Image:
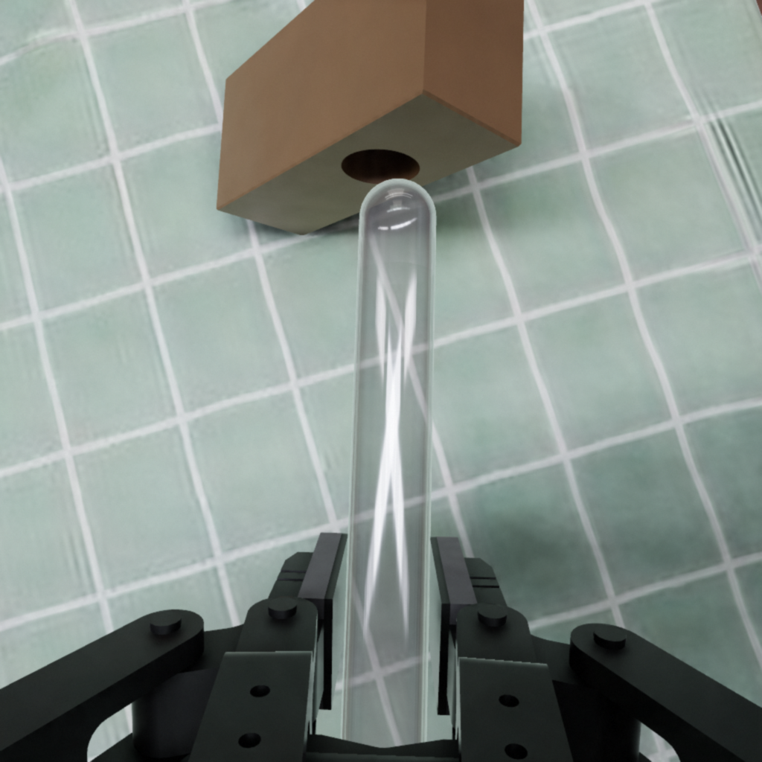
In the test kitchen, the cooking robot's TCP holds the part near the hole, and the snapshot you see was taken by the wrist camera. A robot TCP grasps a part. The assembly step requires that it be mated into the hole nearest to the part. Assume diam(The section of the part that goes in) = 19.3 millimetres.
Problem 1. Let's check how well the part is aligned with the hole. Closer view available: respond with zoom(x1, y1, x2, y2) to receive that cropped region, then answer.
zoom(190, 50, 620, 480)
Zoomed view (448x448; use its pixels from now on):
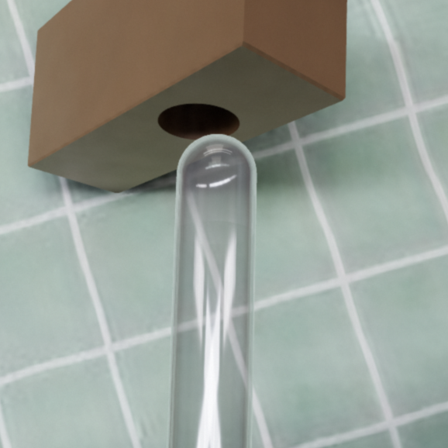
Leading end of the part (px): (217, 138)
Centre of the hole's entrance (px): (198, 122)
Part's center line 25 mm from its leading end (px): (215, 237)
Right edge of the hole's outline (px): (239, 124)
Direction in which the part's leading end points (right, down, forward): [0.03, -0.99, 0.14]

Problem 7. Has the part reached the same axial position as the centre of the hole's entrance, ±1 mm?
No
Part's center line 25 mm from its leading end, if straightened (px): (213, 237)
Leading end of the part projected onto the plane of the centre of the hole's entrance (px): (218, 123)

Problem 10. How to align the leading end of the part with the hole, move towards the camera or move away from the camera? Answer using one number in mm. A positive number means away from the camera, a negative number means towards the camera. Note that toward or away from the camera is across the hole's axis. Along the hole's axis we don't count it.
0.2

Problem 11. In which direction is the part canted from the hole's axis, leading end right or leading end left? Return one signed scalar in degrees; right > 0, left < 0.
-1

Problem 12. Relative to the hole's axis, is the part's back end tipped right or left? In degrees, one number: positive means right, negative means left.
1

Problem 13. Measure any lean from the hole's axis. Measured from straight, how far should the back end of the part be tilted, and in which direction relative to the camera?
2°, away from the camera

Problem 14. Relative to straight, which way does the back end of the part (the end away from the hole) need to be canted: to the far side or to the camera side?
Far side
